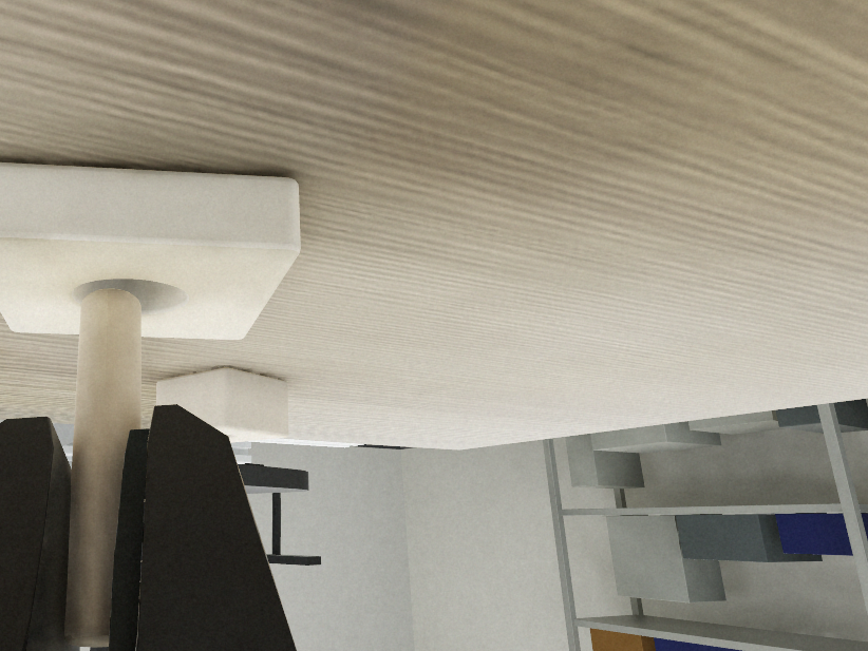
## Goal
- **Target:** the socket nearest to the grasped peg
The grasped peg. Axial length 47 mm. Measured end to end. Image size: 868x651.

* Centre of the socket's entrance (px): (130, 299)
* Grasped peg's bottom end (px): (111, 303)
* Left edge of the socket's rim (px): (72, 296)
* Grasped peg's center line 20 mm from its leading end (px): (107, 426)
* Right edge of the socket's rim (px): (187, 302)
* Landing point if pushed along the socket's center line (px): (111, 292)
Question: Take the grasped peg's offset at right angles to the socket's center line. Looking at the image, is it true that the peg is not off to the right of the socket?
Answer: Yes
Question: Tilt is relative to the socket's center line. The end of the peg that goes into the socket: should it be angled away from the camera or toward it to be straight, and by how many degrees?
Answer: Toward the camera, 17°
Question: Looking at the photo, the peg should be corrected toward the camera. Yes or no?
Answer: No
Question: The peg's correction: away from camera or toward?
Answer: Away from the camera.
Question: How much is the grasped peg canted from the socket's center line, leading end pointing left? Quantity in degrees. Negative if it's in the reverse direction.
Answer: 1
